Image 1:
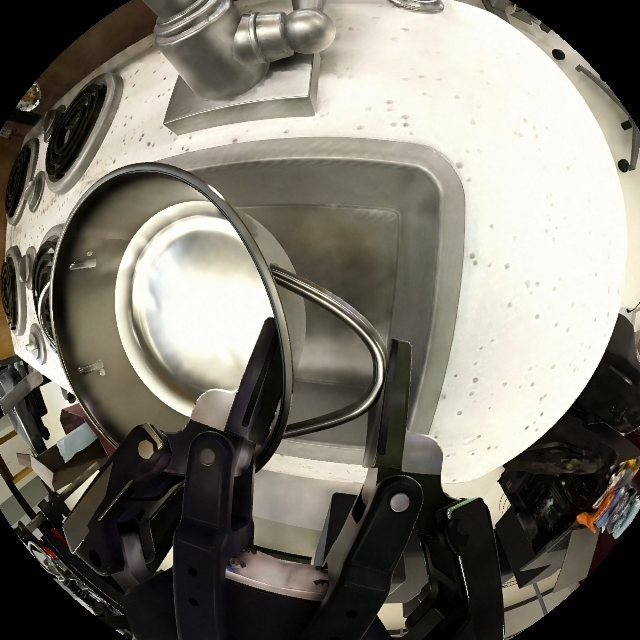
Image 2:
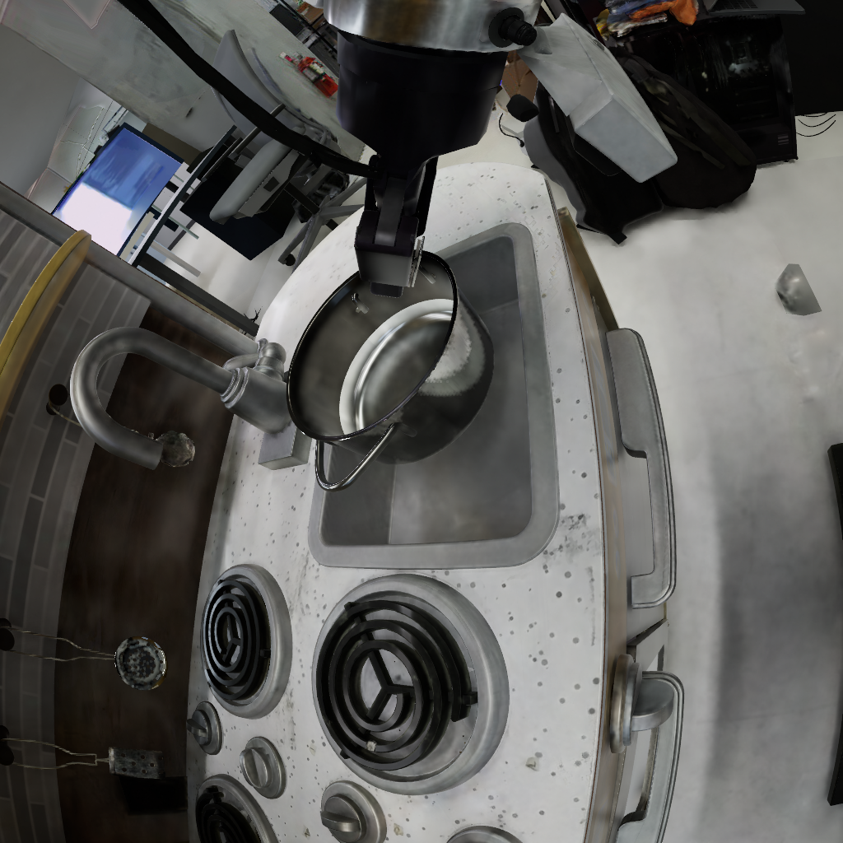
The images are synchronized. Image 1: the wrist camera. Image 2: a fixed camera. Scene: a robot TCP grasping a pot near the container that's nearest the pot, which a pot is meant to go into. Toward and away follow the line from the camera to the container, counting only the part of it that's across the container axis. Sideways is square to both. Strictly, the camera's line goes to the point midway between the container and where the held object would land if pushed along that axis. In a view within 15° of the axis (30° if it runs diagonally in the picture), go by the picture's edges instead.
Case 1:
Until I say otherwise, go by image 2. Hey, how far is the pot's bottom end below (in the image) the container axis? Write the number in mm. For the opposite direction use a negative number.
1.8
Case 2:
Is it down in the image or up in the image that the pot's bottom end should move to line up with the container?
up
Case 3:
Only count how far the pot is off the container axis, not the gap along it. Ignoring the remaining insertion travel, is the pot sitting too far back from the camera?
No.
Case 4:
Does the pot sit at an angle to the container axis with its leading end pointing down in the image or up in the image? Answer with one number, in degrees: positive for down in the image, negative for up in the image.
1
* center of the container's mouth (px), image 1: (218, 305)
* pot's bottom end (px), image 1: (203, 314)
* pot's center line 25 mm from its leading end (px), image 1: (176, 326)
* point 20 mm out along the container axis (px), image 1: (198, 311)
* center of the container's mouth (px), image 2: (417, 379)
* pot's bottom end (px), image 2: (420, 384)
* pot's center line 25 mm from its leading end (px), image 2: (397, 366)
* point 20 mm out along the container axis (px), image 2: (400, 366)
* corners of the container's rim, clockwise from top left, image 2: (358, 299), (511, 229), (531, 536), (317, 546)
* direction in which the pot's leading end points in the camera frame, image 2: [0.56, 0.39, 0.73]
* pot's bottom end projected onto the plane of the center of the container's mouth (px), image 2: (423, 387)
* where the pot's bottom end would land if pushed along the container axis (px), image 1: (206, 313)
